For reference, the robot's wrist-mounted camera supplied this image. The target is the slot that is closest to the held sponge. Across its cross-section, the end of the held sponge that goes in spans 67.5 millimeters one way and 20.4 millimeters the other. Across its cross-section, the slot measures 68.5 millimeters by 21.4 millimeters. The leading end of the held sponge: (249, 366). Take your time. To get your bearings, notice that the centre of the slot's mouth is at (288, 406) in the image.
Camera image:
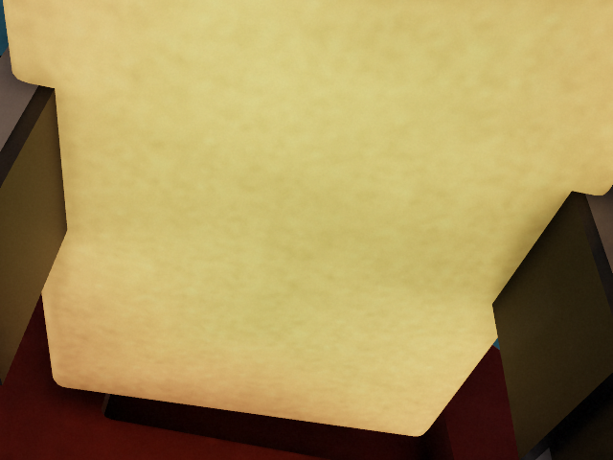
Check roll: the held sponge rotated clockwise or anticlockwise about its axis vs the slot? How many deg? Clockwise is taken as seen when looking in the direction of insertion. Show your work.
Across its leading end, its midline runs from (69, 340) to (420, 392)
Matched to the slot, that would run from (69, 341) to (420, 391)
So it's rolled about 0°
Final answer: 0°

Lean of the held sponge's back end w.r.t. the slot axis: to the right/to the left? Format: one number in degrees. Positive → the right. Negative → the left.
-2

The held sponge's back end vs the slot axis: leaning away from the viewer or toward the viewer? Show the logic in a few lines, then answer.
If it were straight, the held sponge would be seen about 45° from end-on
It's seen about 31° from end-on
Its back end leans 45 - 31 = 14° toward the viewer, so its leading end points away from the viewer
Final answer: toward

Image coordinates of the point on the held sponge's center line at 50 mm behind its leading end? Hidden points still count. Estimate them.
(295, 175)

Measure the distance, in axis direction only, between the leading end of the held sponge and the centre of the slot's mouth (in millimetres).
7.7 mm

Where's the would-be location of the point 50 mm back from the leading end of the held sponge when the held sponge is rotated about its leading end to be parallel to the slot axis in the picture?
(329, 135)

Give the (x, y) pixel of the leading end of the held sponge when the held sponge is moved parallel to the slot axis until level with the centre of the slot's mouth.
(240, 393)

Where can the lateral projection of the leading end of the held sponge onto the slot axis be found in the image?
(299, 379)
